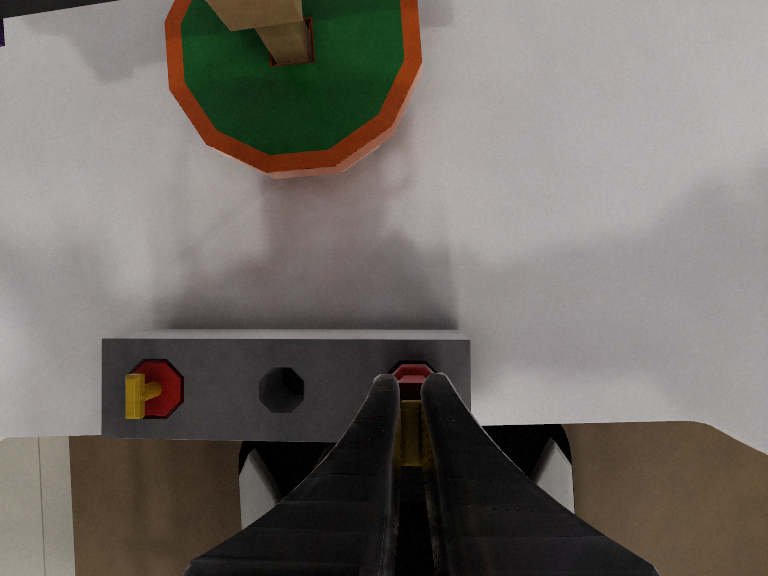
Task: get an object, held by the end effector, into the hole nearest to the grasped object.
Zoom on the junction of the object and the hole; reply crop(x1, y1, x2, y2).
crop(320, 330, 470, 480)
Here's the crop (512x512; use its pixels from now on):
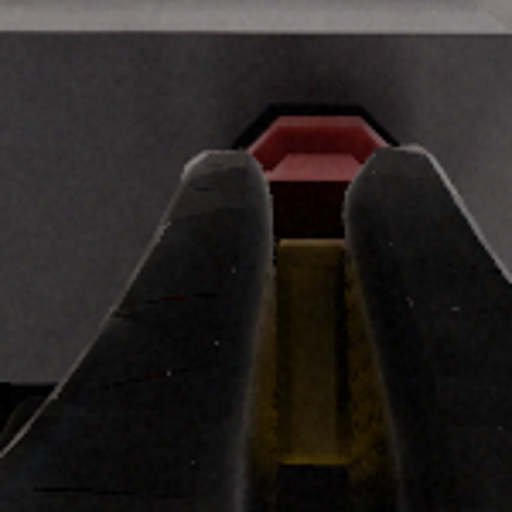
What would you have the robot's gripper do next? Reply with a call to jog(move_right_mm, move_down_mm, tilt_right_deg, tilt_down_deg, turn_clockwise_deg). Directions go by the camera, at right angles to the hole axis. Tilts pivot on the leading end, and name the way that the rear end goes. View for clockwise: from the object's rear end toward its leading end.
jog(-0.6, 0.6, 0, 1, 0)
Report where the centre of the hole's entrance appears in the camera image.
(315, 210)
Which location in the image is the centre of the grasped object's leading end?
(321, 211)
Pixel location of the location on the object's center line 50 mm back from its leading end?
(314, 342)
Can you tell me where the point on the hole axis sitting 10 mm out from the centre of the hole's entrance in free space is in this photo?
(315, 232)
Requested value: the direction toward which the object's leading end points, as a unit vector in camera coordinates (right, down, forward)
[0.07, 0.04, 1.00]
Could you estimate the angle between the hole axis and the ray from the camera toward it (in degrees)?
12°
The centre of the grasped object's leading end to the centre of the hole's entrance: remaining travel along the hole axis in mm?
Can't tell exactly from nearly end-on: about 0 to 15 mm. A look from the side would settle it.
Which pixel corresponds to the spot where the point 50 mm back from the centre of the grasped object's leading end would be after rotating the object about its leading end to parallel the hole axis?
(320, 361)
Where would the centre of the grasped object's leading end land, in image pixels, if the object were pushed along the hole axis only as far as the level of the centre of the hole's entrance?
(321, 204)
